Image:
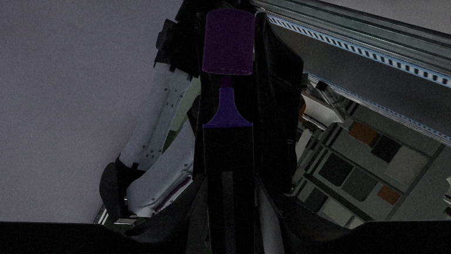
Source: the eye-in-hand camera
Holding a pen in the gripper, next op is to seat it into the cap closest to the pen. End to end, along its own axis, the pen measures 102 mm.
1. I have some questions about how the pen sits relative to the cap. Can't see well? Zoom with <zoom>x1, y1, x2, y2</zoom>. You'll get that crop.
<zoom>180, 30, 280, 130</zoom>
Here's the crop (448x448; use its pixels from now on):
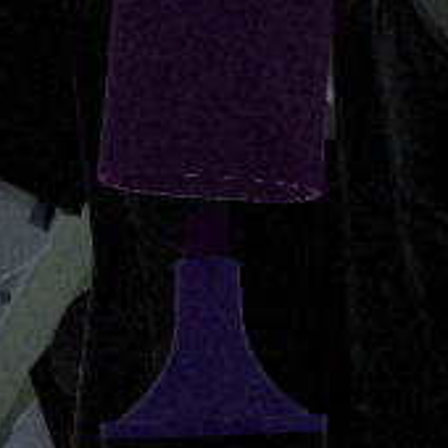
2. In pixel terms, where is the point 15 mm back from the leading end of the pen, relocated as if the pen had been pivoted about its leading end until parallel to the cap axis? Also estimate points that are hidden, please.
(195, 330)
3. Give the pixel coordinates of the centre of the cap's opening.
(208, 187)
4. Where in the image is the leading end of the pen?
(205, 207)
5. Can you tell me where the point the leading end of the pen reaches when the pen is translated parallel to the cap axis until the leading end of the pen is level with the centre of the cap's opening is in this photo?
(207, 190)
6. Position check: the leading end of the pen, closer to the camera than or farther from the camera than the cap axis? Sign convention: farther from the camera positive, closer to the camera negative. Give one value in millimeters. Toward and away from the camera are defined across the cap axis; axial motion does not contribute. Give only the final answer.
1.9
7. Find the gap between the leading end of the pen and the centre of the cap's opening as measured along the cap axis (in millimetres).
2.1
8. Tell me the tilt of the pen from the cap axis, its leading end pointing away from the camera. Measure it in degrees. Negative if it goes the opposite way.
1
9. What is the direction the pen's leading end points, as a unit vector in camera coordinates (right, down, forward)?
[-0.04, -1.00, -0.02]
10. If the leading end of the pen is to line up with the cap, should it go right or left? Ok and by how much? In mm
0.2 mm right
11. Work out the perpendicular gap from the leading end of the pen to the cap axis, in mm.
1.9
